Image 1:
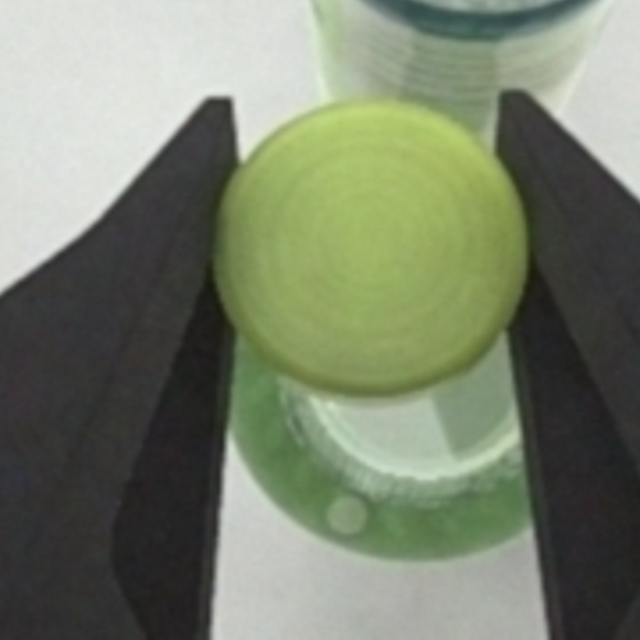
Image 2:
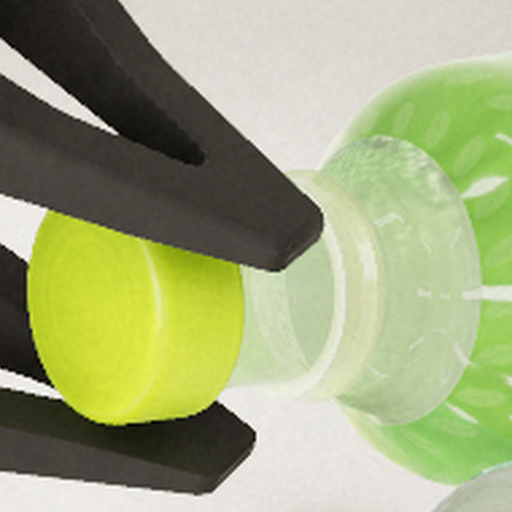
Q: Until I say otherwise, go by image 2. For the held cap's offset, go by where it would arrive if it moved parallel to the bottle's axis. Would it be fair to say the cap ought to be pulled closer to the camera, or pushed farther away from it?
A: pushed
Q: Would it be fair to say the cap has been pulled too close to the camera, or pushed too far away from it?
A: pulled
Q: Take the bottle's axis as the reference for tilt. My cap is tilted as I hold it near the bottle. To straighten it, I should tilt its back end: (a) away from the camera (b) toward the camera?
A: a
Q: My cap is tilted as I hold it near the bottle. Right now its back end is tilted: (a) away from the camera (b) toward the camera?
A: b
